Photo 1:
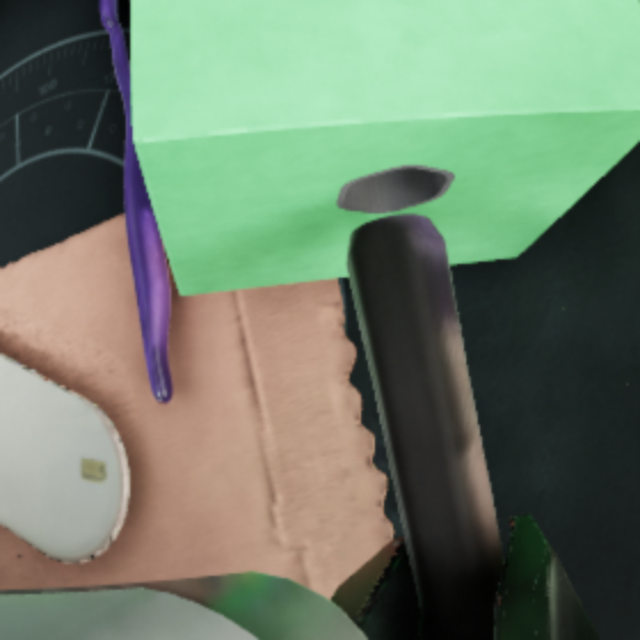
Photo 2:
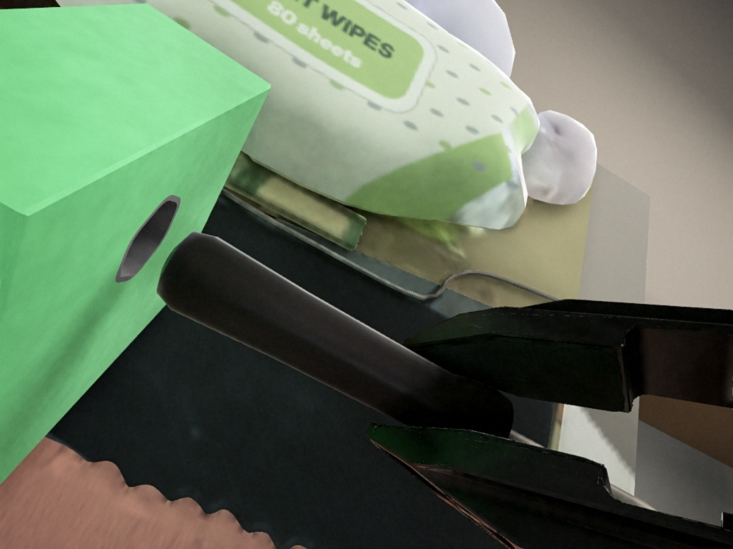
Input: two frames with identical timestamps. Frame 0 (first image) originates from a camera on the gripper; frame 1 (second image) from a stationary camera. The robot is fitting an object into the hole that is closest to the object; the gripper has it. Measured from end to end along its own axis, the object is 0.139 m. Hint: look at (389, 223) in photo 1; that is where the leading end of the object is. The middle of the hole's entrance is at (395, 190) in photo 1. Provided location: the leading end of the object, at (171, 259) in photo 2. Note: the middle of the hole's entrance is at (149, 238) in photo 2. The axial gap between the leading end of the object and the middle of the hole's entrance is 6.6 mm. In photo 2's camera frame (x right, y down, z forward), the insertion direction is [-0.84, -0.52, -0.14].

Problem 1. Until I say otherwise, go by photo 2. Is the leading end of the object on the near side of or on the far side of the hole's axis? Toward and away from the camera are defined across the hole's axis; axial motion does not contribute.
near side
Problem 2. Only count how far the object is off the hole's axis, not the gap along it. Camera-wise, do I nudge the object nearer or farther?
farther
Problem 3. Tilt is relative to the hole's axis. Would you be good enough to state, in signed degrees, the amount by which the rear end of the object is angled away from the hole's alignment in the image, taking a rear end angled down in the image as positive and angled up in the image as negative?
-2°
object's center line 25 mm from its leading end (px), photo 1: (414, 350)
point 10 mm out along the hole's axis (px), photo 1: (403, 239)
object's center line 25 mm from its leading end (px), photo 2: (270, 313)
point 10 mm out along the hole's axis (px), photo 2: (189, 262)
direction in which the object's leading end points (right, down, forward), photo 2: [-0.86, -0.49, -0.13]
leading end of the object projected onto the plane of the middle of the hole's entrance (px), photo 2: (144, 243)
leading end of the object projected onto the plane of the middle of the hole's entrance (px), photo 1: (383, 192)
